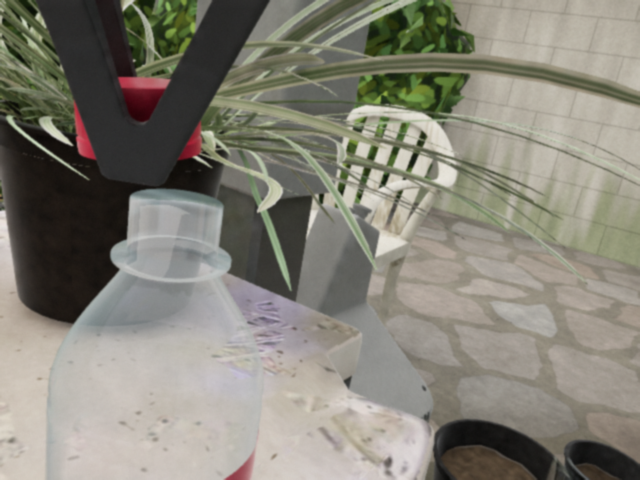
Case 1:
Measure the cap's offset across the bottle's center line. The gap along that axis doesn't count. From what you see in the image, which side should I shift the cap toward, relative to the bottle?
The right
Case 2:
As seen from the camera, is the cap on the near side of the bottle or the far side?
far
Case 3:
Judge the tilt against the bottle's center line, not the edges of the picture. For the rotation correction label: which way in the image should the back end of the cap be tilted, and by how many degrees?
Right, 6.8°
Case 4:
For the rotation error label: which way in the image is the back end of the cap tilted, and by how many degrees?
Left, 6.8°
